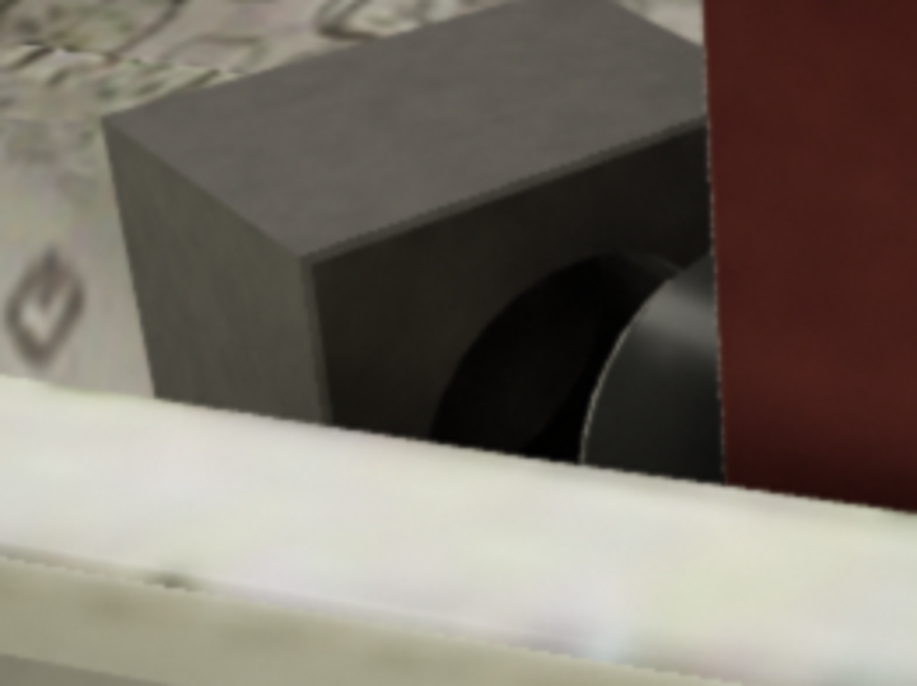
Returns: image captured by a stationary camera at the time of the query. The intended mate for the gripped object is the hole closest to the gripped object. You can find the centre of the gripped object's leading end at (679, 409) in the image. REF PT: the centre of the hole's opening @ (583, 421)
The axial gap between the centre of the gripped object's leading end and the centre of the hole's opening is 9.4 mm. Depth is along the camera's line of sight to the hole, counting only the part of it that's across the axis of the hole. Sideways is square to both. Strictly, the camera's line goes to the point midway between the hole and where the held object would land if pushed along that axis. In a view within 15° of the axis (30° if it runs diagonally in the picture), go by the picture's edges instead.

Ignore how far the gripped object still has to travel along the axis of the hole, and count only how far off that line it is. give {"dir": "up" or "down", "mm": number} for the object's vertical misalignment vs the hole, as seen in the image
{"dir": "up", "mm": 4.2}
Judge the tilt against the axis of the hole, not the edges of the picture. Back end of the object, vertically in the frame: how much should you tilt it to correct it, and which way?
10°, down
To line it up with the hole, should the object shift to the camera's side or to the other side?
the other side
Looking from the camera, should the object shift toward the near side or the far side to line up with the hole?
Far side
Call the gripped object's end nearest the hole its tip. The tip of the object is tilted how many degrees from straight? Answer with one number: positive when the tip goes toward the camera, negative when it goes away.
+10°
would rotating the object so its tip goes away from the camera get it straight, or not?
yes
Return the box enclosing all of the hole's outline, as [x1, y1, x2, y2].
[424, 253, 723, 581]
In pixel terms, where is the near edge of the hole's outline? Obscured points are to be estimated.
(468, 347)
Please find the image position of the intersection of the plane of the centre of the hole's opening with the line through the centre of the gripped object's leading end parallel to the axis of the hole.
(589, 351)
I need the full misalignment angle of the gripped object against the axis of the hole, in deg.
14°
